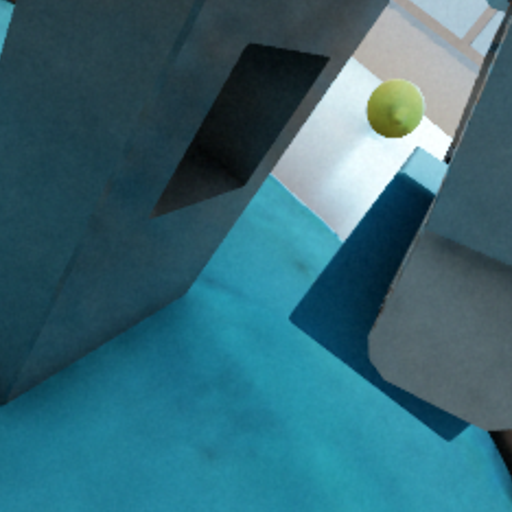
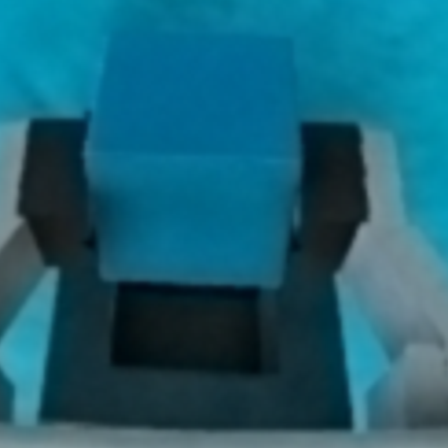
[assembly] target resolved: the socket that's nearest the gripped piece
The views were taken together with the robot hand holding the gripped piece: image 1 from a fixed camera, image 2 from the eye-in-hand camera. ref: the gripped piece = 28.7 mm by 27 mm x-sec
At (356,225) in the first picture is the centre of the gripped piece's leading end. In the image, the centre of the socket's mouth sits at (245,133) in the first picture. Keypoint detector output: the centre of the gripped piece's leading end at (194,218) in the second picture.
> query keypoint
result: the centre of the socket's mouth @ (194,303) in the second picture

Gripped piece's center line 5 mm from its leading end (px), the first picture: (382,243)
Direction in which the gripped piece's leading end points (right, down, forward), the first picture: [-0.79, -0.60, 0.12]
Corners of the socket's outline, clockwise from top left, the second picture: (117,239), (271,249), (280,375), (106,365)
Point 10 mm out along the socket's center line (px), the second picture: (200,270)
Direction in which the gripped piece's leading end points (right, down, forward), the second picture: [0.01, 0.63, 0.78]
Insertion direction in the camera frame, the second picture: [-0.08, 0.67, 0.73]
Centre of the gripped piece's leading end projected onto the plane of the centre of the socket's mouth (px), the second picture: (182,302)
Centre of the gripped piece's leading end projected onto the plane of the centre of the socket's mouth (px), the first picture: (251,133)
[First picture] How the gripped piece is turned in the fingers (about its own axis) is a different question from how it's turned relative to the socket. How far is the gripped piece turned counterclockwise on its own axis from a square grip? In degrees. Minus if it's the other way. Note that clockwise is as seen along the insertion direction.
-2
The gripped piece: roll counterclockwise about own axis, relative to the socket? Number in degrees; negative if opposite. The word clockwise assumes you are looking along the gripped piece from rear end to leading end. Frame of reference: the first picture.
-2
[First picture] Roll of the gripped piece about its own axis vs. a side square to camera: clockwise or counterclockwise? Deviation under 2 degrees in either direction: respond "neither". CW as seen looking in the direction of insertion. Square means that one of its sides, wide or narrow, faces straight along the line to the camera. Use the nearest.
Counterclockwise
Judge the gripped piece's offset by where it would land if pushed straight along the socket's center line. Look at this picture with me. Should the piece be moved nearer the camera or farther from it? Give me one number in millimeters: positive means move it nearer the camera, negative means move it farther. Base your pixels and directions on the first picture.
+2.3 mm
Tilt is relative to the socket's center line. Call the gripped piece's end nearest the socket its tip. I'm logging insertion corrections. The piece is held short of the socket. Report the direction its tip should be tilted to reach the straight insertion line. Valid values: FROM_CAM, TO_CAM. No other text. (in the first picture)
FROM_CAM
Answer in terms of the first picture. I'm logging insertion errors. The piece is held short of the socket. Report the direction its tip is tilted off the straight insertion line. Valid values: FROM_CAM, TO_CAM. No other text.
TO_CAM
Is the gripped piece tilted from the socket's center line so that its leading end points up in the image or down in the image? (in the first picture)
Down
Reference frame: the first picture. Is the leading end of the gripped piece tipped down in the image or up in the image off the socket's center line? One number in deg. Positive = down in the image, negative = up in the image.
5
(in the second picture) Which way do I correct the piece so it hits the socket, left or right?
right
